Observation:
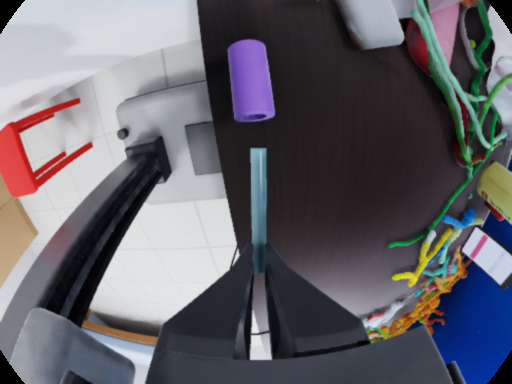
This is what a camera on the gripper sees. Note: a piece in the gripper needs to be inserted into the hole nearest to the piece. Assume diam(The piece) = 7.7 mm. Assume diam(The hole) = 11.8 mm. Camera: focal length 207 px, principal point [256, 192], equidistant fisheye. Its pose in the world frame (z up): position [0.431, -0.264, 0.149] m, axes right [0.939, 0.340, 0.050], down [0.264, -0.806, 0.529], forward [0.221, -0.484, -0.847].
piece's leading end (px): [258, 148]
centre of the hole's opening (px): [254, 117]
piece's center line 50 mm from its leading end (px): [259, 243]
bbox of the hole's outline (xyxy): [243, 114, 266, 120]
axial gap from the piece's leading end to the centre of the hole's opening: 16 mm
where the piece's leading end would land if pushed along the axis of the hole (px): [254, 117]

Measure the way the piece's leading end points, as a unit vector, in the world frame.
[-0.31, 0.88, -0.35]

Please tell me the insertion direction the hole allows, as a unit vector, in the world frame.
[-0.39, 0.82, -0.42]

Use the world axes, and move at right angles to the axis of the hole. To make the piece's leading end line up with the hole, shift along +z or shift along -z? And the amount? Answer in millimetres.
Can't tell exactly from this view: probably between 2 mm -z and 8 mm +z. I'd look again from closer, or from another side.

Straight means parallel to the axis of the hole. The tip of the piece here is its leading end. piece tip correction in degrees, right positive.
-5.9

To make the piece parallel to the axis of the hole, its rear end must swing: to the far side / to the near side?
near side

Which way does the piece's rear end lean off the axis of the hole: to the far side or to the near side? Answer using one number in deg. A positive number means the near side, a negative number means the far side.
-3.7

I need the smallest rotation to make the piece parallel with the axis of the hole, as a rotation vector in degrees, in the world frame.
[-5, 1, 5]
